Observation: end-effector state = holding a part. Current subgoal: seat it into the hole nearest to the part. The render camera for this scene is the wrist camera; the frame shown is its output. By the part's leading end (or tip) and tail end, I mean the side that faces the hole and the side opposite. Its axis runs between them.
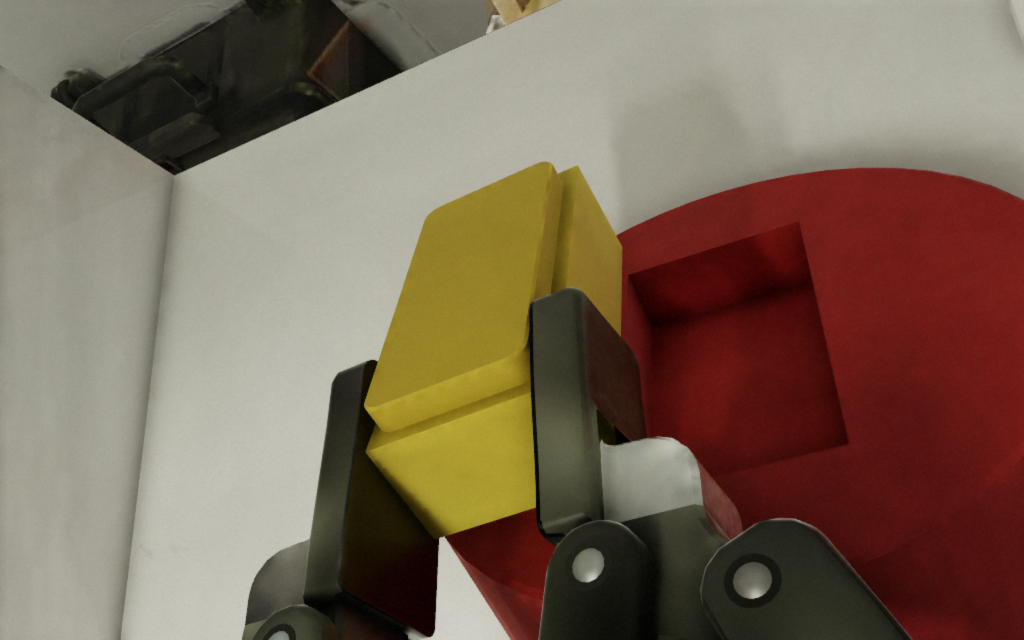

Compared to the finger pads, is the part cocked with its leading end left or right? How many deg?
0°
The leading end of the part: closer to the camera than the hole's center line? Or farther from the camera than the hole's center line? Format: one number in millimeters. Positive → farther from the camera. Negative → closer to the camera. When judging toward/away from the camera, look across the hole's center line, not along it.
-6.5
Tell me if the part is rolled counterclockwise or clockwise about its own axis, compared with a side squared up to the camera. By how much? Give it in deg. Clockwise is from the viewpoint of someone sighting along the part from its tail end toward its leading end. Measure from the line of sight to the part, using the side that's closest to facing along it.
24° clockwise
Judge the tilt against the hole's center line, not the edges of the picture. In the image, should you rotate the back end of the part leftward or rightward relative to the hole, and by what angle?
Rightward, 4°
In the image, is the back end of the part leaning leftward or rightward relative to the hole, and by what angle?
Leftward, 4°
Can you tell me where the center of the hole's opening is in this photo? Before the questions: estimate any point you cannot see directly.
(718, 344)
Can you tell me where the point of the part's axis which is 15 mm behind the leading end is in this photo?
(493, 311)
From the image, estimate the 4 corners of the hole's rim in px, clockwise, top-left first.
(628, 274), (799, 221), (849, 444), (615, 500)
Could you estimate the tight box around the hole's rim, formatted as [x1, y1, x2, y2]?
[615, 221, 849, 500]
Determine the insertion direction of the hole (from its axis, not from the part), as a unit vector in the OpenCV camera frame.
[0.41, 0.78, 0.47]
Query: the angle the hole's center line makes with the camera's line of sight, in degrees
56
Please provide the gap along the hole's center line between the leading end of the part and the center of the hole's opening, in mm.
13.6
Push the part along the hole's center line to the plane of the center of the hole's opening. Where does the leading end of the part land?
(566, 435)
